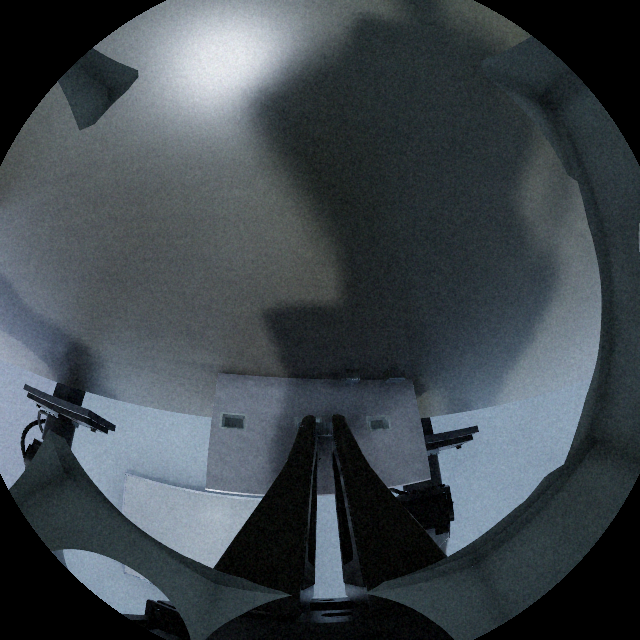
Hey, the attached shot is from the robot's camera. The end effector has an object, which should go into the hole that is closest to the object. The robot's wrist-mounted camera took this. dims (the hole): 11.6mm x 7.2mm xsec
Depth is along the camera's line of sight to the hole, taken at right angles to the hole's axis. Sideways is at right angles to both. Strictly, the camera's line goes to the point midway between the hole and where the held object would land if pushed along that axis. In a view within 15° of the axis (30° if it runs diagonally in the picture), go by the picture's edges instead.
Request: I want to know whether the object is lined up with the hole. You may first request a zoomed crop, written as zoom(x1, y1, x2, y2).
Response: zoom(280, 380, 380, 480)
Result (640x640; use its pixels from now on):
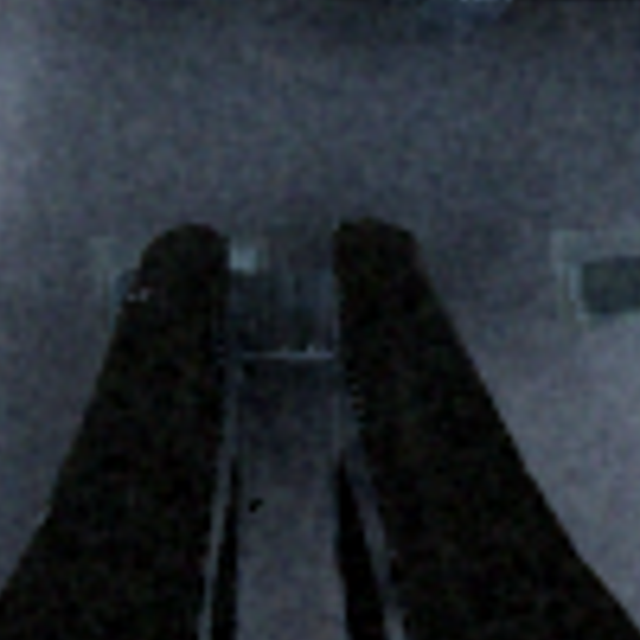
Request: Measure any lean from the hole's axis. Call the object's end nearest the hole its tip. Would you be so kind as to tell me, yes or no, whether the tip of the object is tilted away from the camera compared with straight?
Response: Yes
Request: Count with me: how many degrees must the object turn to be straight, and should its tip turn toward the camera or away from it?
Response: 16 degrees, toward the camera.
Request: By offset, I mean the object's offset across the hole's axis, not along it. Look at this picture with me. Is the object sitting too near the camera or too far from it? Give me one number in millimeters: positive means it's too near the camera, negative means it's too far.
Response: +2.3 mm
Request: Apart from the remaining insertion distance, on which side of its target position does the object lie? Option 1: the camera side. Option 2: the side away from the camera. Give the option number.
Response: 1
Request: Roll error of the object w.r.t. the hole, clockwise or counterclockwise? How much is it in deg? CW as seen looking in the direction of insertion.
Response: Clockwise, 2 deg
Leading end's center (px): [278, 318]
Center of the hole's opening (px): [183, 289]
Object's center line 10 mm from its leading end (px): [280, 317]
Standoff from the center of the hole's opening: 15.2 mm
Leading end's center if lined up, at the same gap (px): [209, 239]
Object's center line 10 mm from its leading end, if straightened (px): [306, 284]
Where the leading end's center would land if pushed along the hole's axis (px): [244, 359]
